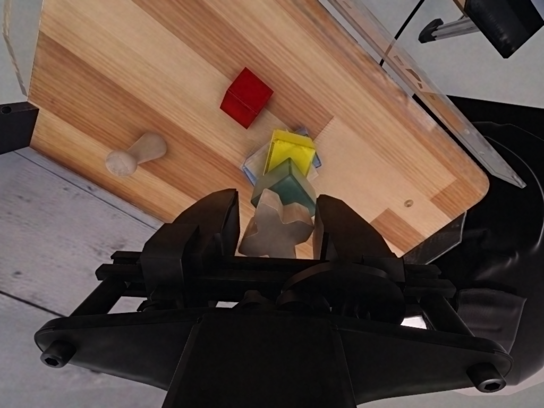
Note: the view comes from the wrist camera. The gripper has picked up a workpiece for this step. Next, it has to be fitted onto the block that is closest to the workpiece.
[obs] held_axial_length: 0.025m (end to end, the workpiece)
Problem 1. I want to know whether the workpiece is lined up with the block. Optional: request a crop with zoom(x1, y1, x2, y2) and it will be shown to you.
zoom(180, 100, 360, 280)
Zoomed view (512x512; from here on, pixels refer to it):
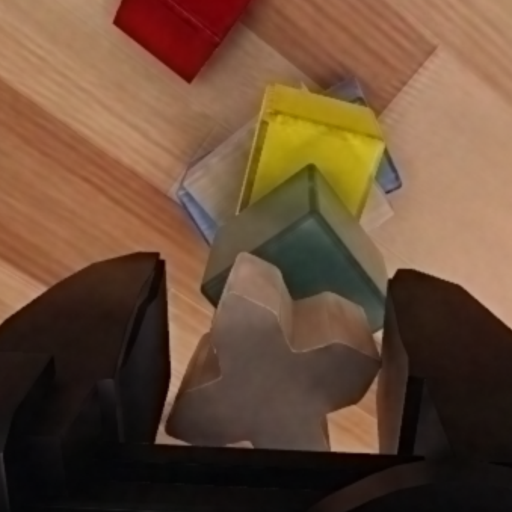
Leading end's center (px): (274,337)
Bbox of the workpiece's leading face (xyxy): [186, 249, 367, 420]
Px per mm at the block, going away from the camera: 4.3
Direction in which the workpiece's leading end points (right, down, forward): [0.04, -0.29, 0.96]
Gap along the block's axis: 13.1 mm
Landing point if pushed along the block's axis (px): (276,301)
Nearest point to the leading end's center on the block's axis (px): (300,343)
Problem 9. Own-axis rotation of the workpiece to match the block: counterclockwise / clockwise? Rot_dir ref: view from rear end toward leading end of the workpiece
Clockwise
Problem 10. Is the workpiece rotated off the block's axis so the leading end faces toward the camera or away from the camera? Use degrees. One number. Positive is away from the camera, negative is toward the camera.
13
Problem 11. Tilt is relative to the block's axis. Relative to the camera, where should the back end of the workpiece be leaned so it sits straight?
Away from the camera
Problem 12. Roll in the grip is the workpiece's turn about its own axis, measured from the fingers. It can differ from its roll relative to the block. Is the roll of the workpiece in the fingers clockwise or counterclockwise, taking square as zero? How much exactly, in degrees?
Clockwise, 23°
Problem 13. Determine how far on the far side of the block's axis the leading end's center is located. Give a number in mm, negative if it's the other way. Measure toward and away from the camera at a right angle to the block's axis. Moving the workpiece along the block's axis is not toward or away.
-1.2
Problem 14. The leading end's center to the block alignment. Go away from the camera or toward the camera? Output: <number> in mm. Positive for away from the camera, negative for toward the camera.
1.2
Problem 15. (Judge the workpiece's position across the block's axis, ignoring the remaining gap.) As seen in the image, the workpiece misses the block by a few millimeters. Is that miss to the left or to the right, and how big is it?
To the left, 4.6 mm
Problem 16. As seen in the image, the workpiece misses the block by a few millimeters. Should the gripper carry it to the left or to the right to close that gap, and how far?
To the right, 4.6 mm
